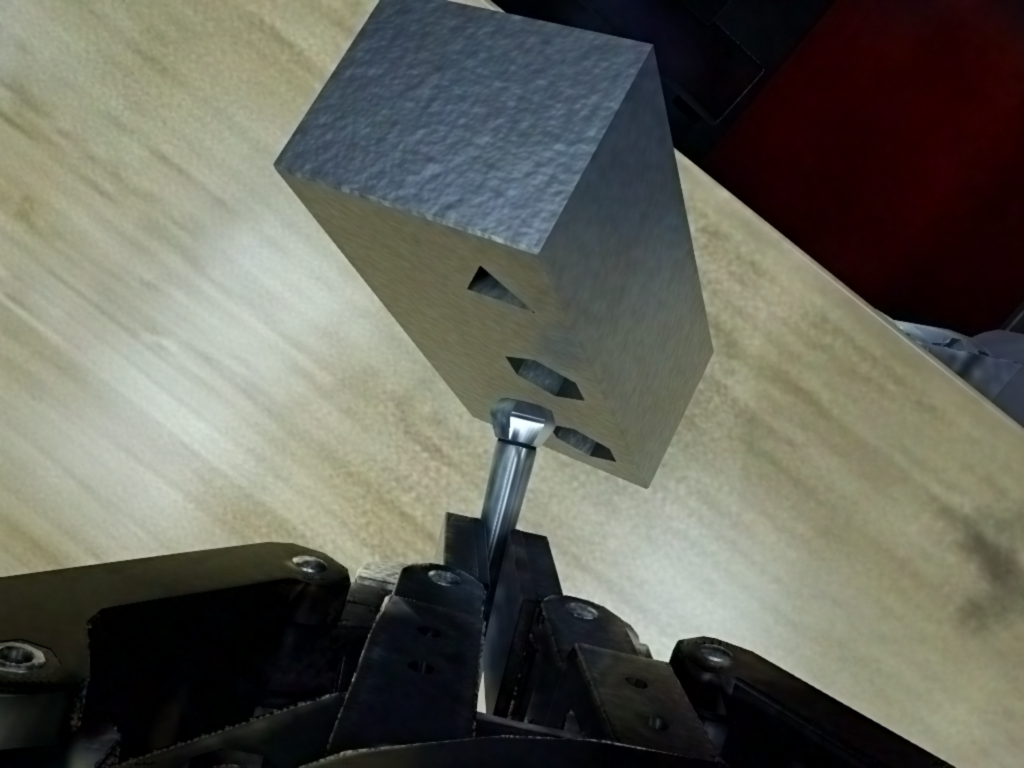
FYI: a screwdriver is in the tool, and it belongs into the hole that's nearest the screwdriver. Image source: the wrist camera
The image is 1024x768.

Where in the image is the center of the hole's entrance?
x=545, y=378
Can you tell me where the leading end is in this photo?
x=526, y=402
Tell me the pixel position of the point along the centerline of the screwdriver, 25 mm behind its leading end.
x=494, y=538
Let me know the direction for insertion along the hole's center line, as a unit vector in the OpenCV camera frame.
[0.46, -0.85, 0.25]
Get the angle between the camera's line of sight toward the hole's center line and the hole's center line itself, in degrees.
74°
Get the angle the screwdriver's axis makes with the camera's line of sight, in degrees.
86°
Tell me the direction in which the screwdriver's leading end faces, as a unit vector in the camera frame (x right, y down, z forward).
[0.23, -0.97, 0.08]
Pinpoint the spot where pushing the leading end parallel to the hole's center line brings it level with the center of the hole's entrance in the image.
x=544, y=370
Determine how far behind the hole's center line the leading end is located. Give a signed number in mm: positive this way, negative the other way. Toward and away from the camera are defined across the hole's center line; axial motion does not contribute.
-4.8
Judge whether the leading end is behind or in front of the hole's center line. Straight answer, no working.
In front
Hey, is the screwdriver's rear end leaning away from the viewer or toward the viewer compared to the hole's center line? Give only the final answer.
Away
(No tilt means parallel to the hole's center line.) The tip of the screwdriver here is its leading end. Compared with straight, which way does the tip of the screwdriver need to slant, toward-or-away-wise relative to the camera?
Away from the camera
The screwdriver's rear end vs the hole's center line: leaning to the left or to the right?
Right
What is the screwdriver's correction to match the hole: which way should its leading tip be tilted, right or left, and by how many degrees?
Right, 14 degrees
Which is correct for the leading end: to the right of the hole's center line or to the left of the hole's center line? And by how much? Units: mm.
Left, 0.9 mm
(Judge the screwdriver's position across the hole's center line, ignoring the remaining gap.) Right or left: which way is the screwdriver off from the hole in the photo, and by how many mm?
Left, 0.9 mm
